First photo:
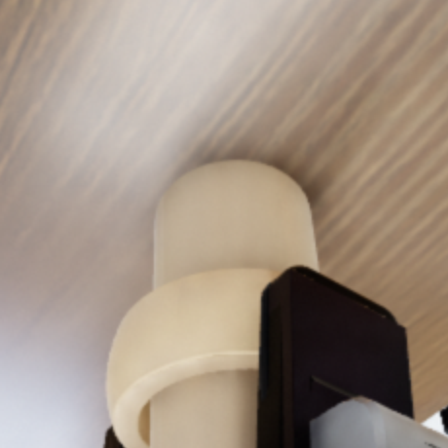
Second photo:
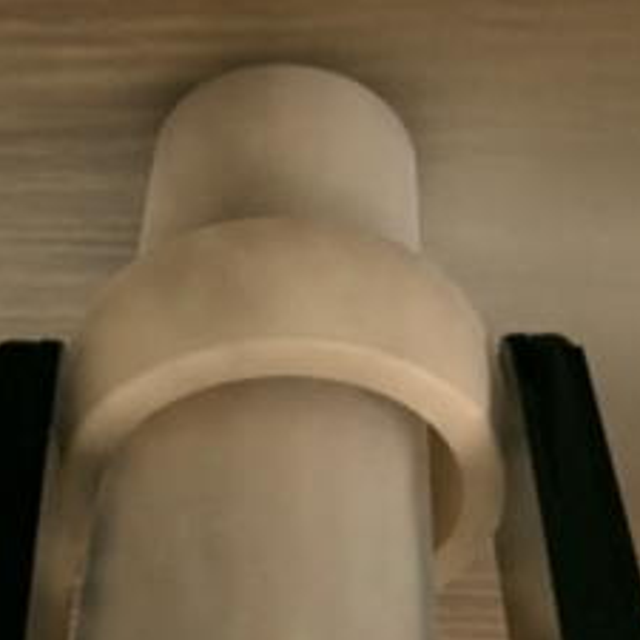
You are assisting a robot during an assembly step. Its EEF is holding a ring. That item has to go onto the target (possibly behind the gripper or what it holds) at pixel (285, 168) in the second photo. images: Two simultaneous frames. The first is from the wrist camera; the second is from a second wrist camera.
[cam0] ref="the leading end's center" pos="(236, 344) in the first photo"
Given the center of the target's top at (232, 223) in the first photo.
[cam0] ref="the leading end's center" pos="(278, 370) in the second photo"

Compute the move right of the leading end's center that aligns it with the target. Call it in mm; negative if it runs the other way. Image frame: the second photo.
-0.5
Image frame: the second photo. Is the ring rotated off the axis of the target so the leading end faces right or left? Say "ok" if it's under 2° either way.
left
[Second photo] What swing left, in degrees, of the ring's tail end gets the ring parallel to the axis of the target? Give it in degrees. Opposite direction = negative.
4
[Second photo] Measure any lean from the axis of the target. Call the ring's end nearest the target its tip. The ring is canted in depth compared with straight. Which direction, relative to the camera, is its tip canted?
Away from the camera
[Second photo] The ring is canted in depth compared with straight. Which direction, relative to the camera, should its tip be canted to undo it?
Toward the camera
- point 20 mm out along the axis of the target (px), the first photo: (237, 301)
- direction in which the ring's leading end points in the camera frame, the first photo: [-0.01, -0.83, 0.55]
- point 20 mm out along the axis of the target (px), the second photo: (277, 297)
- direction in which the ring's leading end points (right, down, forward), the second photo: [-0.02, -0.60, 0.80]
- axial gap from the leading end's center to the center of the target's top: 29.5 mm
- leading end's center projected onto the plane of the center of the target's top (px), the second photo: (289, 170)
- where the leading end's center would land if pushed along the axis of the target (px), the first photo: (229, 224)
